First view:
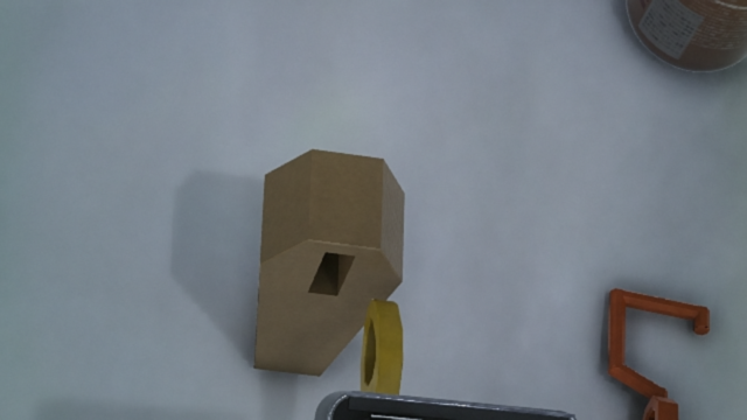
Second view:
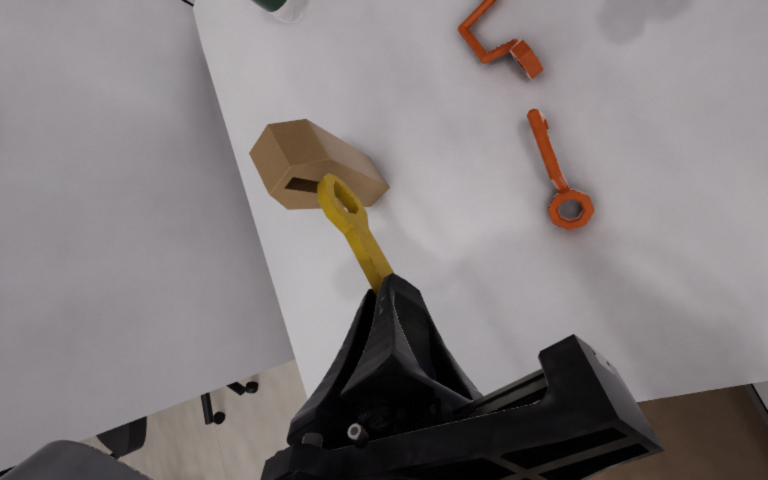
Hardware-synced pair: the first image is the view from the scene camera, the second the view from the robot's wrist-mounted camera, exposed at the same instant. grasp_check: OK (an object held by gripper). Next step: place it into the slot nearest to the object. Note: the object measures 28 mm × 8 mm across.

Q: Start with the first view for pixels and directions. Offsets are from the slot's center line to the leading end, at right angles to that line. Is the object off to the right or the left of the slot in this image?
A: The right

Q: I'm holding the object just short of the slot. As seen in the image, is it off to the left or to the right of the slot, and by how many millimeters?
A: To the right, 17 mm

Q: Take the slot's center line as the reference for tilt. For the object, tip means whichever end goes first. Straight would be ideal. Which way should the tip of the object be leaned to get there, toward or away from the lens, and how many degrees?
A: Toward the lens, 3°

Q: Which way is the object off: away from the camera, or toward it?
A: away

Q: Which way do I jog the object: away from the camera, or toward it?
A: toward

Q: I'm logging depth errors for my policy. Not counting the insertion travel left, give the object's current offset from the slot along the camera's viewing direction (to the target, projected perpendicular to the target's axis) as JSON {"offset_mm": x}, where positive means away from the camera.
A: {"offset_mm": 2}

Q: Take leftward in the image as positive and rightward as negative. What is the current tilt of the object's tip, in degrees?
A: 2°

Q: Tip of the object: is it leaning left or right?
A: Left.

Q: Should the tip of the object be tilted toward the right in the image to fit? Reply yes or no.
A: yes
